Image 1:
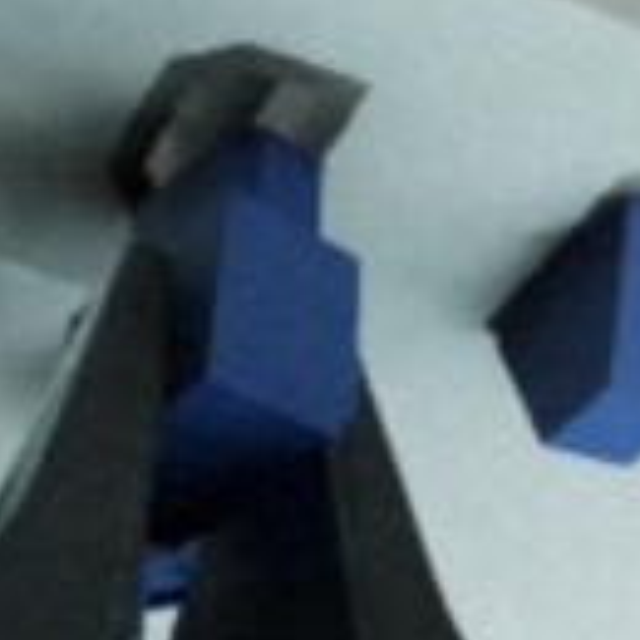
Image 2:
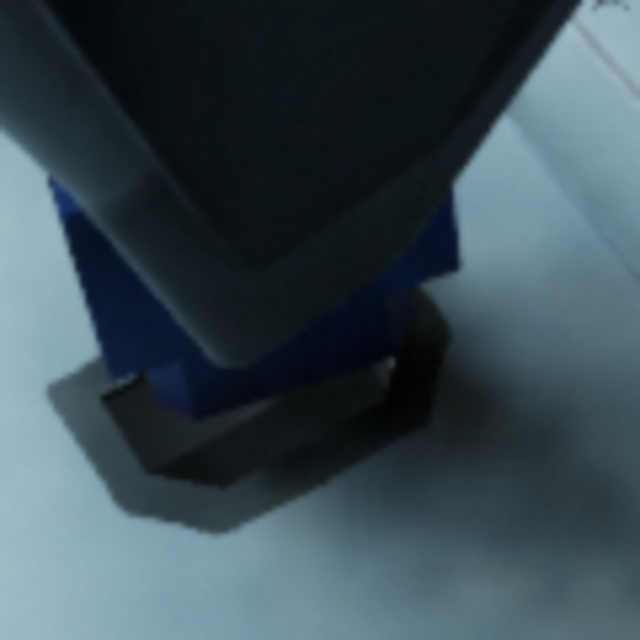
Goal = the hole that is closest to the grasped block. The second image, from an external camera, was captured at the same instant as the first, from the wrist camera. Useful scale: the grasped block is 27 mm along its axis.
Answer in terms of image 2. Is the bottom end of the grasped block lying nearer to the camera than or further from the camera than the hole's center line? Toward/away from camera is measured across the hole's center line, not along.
further
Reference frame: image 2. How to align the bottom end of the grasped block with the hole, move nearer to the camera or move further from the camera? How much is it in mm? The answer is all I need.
nearer, 1 mm
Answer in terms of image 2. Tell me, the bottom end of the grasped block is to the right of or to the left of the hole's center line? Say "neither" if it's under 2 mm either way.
neither
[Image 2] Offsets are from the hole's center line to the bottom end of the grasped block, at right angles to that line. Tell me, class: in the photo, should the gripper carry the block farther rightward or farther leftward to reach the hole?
It should carry it farther leftward.
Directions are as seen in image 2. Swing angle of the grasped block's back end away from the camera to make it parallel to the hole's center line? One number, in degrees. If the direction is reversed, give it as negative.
+0.2
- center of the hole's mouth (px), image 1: (222, 149)
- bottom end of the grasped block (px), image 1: (220, 191)
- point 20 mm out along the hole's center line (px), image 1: (197, 346)
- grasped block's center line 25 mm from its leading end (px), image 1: (189, 451)
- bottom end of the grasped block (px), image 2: (277, 336)
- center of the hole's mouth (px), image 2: (264, 385)
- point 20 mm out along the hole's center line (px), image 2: (228, 200)
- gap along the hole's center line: 3 mm
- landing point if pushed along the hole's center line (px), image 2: (282, 361)
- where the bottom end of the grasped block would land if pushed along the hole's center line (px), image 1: (224, 165)
